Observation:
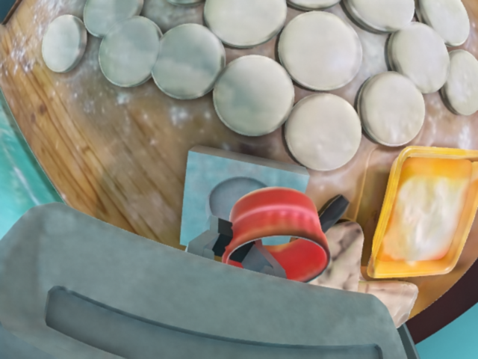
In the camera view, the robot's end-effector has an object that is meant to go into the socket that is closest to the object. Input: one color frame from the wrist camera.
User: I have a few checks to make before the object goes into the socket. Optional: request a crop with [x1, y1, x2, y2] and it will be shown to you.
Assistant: [170, 80, 410, 320]
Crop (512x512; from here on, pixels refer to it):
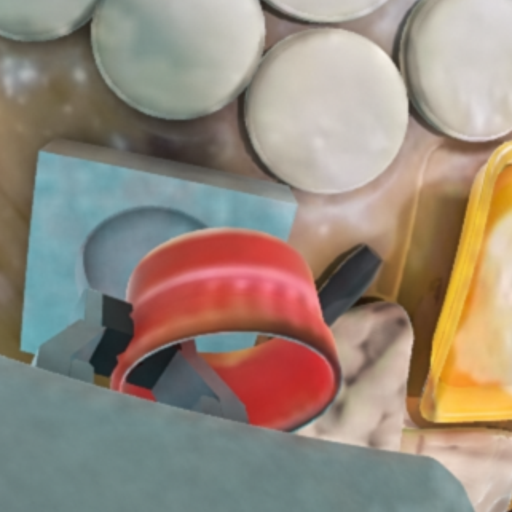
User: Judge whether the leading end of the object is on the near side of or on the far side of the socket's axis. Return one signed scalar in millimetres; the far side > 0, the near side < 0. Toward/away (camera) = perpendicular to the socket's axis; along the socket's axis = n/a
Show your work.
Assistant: Leading end at [220, 299], socket at [153, 281]
Gap along the axis ≈ 41.9 mm
Pushed straight in, it lands at [219, 250]
Its miss has a component of 37.7 px to the near side
Scale that way ≈ 2.11 px/mm
Offset = 37.7 / 2.11 = 17.9 mm
Answer: -17.9
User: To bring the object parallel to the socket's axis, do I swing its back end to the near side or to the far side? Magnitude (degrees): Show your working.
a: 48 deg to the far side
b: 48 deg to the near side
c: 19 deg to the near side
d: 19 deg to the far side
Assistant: If it were straight, the object would be seen about 29° from end-on
It's seen about 48° from end-on
Its back end leans 48 - 29 = 19° to the far side, so its leading end points to the near side
Answer: c
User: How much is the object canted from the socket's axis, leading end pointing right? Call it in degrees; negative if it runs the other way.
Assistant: -5
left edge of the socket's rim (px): [75, 272]
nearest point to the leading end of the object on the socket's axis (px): [141, 333]
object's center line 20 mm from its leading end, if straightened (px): [221, 330]
